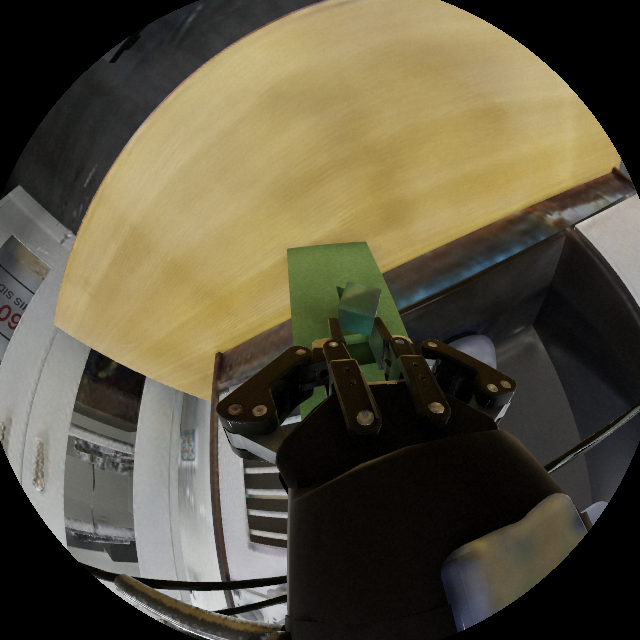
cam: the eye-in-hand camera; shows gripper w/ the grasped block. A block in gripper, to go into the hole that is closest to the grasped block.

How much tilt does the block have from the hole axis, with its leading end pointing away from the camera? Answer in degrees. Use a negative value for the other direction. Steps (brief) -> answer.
Leading end at [358, 319]
20 mm back along its center line: [360, 302]
If it were straight, that would be at [360, 301]
The difference has a component of 1.1 px toward the camera
At about 1.08 px/mm, that's 1.1 / 1.08 = 1.0 mm
Its tail end leans asin(1.0 / 20) = 3° that way, so its leading end points away from the camera
So: +3
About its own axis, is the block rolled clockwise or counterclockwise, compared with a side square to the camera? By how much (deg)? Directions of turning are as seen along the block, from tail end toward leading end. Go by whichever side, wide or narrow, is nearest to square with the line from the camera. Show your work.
Across its leading end, its midline runs from [342, 314] to [374, 323]
Square to the camera, that would run from [341, 316] to [374, 321]
So it's rolled about 8° clockwise
So: clockwise, 8°
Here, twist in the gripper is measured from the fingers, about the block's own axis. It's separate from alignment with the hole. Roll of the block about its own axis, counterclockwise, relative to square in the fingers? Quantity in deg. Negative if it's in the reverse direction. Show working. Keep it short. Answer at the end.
Across its leading end, its midline runs from [342, 314] to [374, 323]
Square in the fingers, that would run from [341, 320] to [374, 318]
So it's rolled about 22° clockwise
So: -22
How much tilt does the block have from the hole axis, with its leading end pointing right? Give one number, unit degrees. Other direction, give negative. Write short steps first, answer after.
Leading end at [358, 319]
20 mm back along its center line: [360, 302]
If it were straight, that would be at [360, 301]
The difference has a component of 0.6 px left
At about 1.44 px/mm, that's 0.6 / 1.44 = 0.4 mm
Its tail end leans asin(0.4 / 20) = 1° that way, so its leading end points right
So: +1
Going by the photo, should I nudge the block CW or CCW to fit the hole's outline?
Nudge it 28° CCW.
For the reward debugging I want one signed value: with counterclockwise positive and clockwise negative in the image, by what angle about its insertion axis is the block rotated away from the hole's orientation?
-28°
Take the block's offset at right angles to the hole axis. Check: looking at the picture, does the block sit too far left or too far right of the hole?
Too far left
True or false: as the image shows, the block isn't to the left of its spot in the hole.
False
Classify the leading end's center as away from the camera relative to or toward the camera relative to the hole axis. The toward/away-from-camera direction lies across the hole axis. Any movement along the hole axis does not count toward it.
away
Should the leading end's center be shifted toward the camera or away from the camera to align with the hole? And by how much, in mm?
toward, 15.6 mm
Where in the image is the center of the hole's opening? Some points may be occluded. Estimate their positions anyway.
[360, 348]
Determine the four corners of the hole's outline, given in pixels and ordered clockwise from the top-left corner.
[340, 336], [373, 331], [382, 361], [346, 367]
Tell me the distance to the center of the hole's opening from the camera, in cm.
18.4 cm
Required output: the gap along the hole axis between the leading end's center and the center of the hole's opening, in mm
16.4 mm
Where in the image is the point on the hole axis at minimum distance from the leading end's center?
[363, 337]
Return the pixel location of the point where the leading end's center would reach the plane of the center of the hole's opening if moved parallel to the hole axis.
[355, 331]
